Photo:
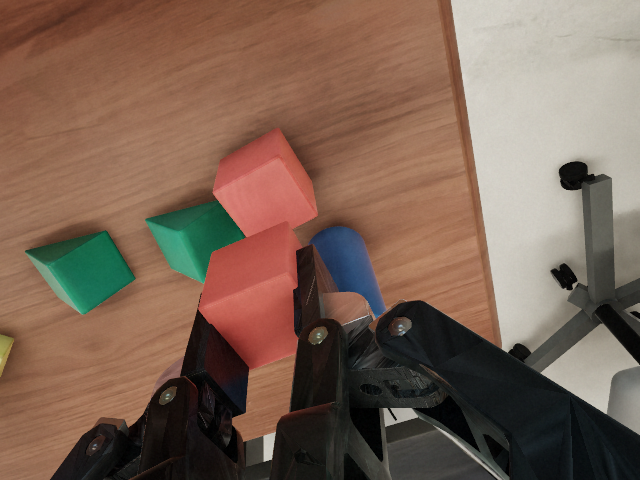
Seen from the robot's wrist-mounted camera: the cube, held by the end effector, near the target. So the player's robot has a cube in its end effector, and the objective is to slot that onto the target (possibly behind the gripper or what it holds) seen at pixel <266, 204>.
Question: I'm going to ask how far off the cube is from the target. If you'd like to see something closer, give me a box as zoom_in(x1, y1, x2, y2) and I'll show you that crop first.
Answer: zoom_in(130, 80, 390, 340)
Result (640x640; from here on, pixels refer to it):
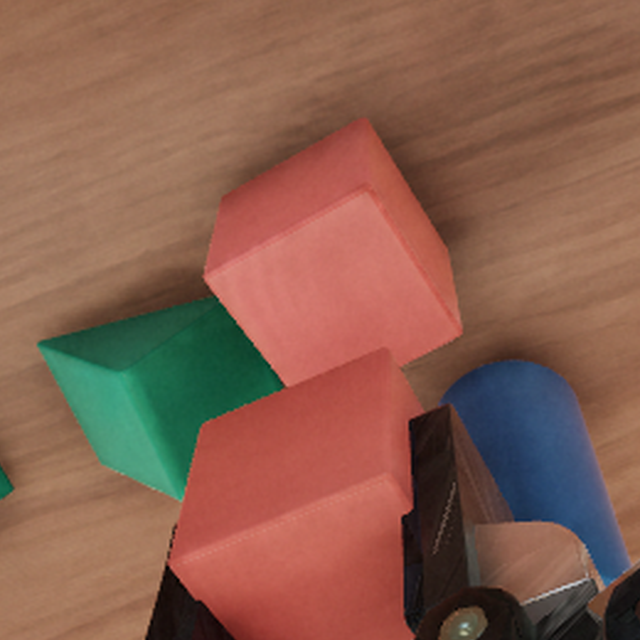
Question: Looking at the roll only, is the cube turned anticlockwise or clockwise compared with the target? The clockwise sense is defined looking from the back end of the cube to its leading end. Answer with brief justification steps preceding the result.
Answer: Across its leading end, its midline runs from (251, 499) to (434, 424)
Matched to the target, that would run from (256, 505) to (430, 418)
So it's rolled about 5° clockwise
Final answer: Clockwise
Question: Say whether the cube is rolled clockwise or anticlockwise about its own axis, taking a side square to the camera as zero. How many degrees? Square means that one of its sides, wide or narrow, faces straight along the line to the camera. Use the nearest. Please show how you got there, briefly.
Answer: Across its leading end, its midline runs from (251, 499) to (434, 424)
Square to the camera, that would run from (238, 461) to (442, 463)
So it's rolled about 27° anticlockwise
Final answer: 27° anticlockwise
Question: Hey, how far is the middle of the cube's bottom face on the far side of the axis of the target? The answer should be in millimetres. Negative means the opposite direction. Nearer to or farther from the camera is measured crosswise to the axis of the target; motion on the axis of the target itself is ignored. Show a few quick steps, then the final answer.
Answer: Leading end at (341, 462), target at (336, 307)
Gap along the axis ≈ 23.6 mm
Pushed straight on, it lands at (341, 373)
Its miss has a component of 65.9 px further from the camera
Scale that way ≈ 5.52 px/mm
Offset = 65.9 / 5.52 = 11.9 mm
Final answer: 11.9
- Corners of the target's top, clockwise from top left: (198, 277), (368, 182), (466, 335), (308, 417)
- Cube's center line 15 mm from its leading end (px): (340, 530)
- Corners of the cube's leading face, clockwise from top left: (197, 422), (388, 341), (475, 500), (300, 568)
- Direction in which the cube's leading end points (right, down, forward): [-0.09, -0.54, 0.84]
